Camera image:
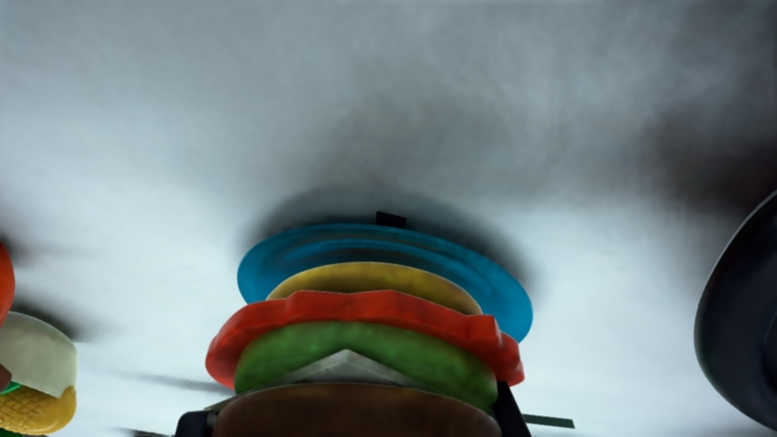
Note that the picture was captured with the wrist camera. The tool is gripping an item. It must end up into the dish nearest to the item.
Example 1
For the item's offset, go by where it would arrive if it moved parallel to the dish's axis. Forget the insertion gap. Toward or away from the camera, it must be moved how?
Away from the camera
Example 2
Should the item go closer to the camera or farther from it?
Farther
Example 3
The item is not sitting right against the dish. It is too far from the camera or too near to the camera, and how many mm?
Too near to the camera, by 23 mm.
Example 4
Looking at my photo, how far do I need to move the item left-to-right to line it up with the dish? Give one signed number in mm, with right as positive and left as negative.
+2 mm
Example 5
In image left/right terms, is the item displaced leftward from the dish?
Yes
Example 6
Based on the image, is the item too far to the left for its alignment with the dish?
Yes
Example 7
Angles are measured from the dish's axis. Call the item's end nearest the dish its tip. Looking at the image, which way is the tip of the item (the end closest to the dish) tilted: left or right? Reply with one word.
left
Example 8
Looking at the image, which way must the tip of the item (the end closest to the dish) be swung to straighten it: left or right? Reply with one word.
right
